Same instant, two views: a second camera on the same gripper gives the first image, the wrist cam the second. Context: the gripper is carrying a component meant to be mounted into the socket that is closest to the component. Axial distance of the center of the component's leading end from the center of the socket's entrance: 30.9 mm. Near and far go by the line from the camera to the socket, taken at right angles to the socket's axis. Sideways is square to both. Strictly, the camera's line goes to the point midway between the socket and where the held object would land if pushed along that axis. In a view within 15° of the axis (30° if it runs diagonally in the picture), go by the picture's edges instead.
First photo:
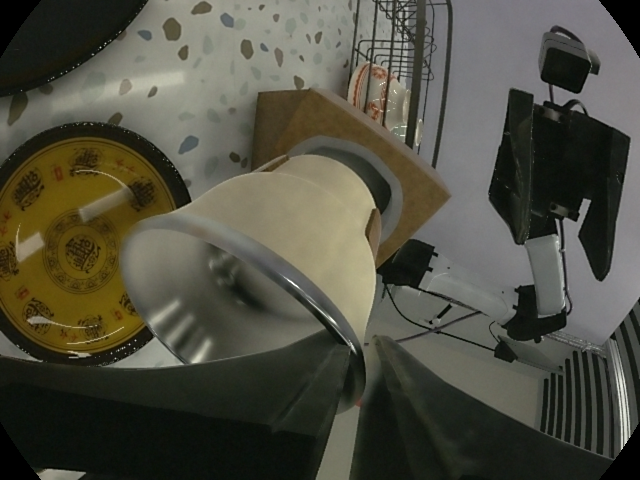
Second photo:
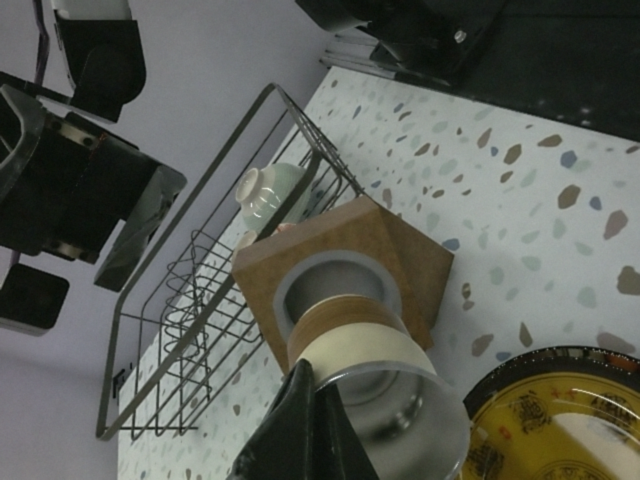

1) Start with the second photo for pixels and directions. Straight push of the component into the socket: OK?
Not yet. Tilt the component's rear end 3.2° towards the camera, pivoting on its leading end. Move the component 0.0067 m towards the camera. Then guide it straight in.
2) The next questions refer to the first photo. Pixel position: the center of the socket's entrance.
[334, 201]
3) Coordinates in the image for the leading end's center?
[314, 216]
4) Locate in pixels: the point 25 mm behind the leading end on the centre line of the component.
[296, 240]
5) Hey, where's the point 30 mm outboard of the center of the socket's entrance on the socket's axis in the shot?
[323, 224]
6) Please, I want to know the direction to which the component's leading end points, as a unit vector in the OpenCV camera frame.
[0.29, -0.50, 0.82]
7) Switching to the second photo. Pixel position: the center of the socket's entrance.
[337, 312]
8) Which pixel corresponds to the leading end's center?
[345, 344]
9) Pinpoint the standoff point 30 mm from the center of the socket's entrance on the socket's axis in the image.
[343, 333]
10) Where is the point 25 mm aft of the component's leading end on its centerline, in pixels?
[353, 368]
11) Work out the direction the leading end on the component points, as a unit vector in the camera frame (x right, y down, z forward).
[-0.10, -0.29, 0.95]
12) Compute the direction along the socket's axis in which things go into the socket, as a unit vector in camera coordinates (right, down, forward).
[-0.07, -0.25, 0.97]
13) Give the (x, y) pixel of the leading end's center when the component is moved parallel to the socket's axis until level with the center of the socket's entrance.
[339, 322]
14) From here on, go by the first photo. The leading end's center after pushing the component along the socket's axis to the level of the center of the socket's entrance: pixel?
[327, 193]
